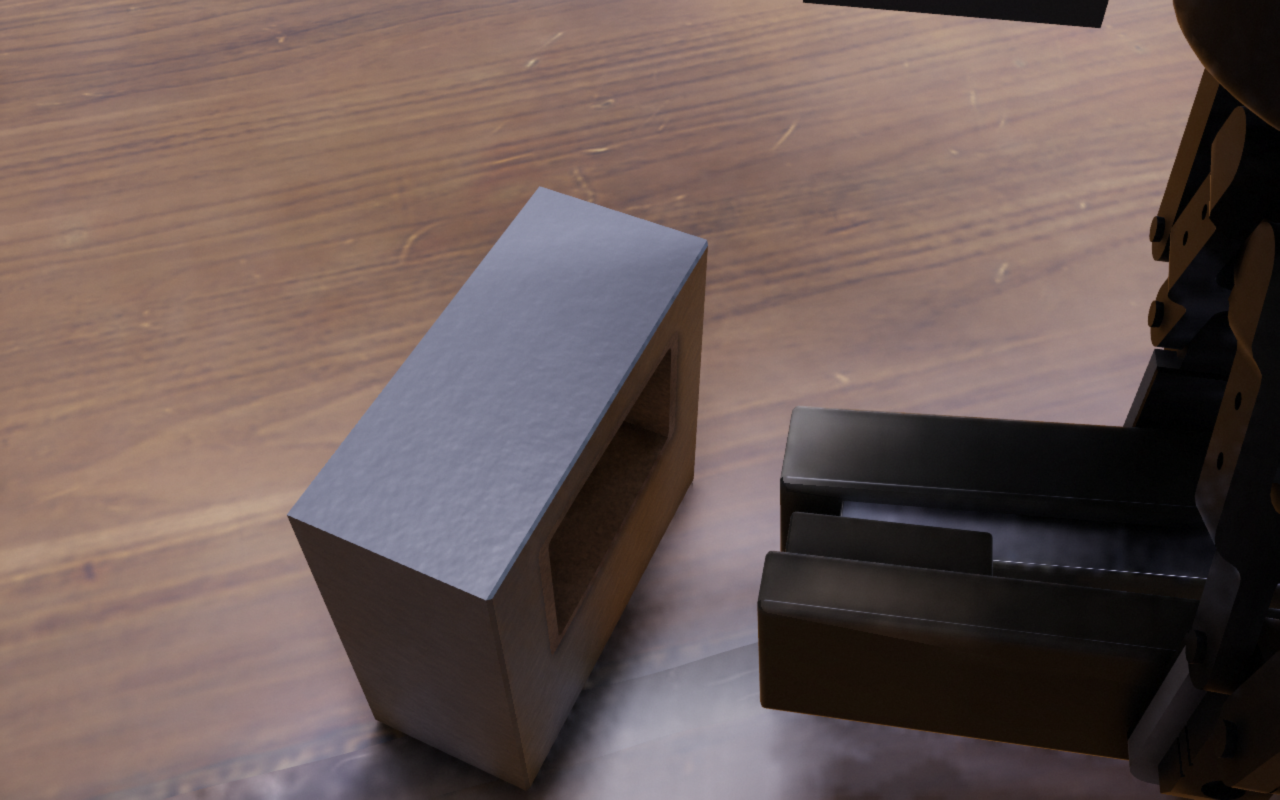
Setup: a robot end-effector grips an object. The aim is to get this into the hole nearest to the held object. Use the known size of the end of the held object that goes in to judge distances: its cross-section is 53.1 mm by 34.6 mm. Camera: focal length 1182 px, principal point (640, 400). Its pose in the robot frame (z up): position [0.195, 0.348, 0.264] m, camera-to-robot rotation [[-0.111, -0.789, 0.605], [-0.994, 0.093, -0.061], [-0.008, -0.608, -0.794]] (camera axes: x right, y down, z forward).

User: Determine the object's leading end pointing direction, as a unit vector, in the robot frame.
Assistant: [0.30, 0.95, -0.10]
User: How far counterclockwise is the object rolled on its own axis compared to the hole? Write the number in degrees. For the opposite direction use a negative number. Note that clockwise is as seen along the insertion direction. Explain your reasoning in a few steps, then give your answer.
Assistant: Across its leading end, its midline runs from (757, 660) to (792, 451)
Matched to the hole, that would run from (757, 667) to (792, 444)
So it's rolled about 5° clockwise
=> -5
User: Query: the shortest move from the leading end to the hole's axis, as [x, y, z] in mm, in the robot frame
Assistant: [0.0, 0.0, -0.5]
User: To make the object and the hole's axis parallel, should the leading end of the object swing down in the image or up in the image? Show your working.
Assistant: Leading end at (776, 548)
50 mm back along its center line: (1039, 578)
If it were straight, that would be at (1026, 645)
The difference has a component of 67.1 px up in the image
At about 5.31 px/mm, that's 67.1 / 5.31 = 12.6 mm
Its tail end leans asin(12.6 / 50) = 15° that way, so its leading end points down in the image
=> up
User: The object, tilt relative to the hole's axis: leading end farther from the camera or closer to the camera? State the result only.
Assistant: closer
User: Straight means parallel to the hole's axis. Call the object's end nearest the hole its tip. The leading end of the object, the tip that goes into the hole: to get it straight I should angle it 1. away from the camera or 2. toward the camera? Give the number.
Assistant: 1
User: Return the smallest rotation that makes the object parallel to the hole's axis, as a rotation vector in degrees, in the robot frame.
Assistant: [5, -3, -13]
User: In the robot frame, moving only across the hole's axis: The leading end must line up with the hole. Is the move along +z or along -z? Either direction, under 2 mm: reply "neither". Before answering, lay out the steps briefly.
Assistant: Move down in the image ≈ 0.2 mm, along [-0.74, 0.45, -0.50]
Move farther from the camera ≈ 0.4 mm, along [0.43, -0.26, -0.86]
z: 0.2 × -0.5 + 0.4 × -0.86 = -0.4 mm
=> neither
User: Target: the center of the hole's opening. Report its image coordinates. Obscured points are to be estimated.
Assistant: (615, 486)
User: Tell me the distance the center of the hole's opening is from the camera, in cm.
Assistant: 24.5 cm
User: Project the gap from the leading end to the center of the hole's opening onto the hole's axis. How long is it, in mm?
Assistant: 35.5 mm
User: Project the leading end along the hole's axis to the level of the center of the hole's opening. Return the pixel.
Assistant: (615, 485)
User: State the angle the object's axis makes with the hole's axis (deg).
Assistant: 15
